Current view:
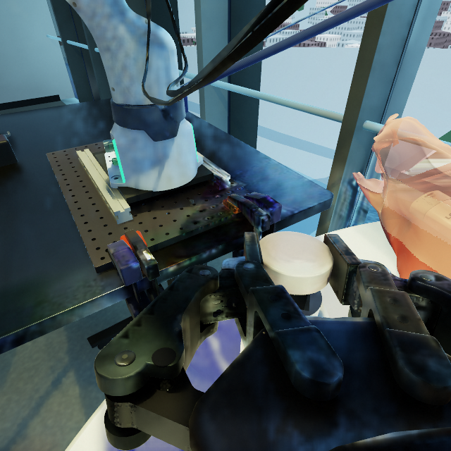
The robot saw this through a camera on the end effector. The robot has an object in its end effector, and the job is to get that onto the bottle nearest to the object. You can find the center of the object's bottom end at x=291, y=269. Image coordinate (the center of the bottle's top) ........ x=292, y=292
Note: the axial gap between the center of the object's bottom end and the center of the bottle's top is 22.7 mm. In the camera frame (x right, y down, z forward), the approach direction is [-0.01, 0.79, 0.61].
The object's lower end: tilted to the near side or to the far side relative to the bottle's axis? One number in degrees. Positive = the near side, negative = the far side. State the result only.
6.5
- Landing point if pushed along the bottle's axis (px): x=285, y=296
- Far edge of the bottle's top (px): x=296, y=272
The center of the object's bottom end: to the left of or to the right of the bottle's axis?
Left
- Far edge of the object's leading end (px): x=296, y=249
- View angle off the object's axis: 52.2°
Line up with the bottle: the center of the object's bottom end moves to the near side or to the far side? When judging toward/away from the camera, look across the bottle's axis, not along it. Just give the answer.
Far side
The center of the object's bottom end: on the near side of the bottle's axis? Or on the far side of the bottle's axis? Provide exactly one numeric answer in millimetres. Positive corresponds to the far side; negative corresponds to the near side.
-4
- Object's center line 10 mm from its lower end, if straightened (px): x=294, y=255
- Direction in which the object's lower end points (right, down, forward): [-0.02, 0.86, 0.51]
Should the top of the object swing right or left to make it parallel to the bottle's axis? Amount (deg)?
Right, 1.4°
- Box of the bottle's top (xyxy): [262, 271, 321, 318]
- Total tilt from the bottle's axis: 6.7°
